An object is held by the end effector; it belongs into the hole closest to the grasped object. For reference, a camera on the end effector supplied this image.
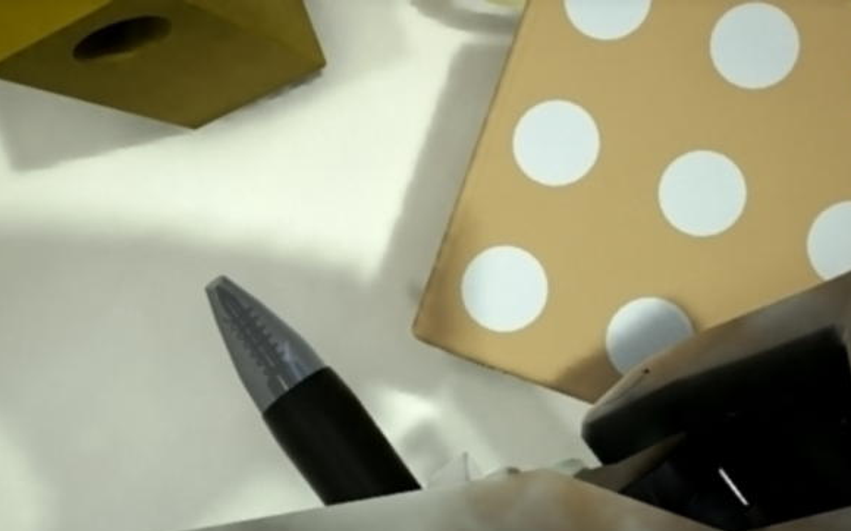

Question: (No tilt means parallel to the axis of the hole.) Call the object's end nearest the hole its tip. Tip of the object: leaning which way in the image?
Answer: Left
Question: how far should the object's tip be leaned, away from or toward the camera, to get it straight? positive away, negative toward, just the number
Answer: -5.4°
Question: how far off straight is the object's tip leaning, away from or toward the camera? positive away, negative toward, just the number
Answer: +5.4°
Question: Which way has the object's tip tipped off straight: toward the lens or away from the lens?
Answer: Away from the lens, by 5.4°.
